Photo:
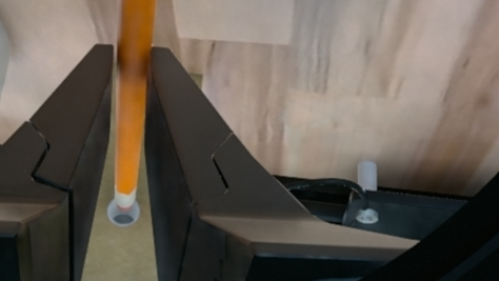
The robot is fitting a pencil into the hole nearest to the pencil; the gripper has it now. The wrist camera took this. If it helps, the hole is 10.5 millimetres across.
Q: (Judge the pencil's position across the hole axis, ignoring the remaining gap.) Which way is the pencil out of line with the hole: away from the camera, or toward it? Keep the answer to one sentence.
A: It is out of line away from the camera.
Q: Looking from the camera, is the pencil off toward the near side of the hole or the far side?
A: Far side
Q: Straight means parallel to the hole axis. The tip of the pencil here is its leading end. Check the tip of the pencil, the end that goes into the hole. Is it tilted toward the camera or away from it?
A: Away from it
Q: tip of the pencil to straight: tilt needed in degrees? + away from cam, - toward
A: -4.5°
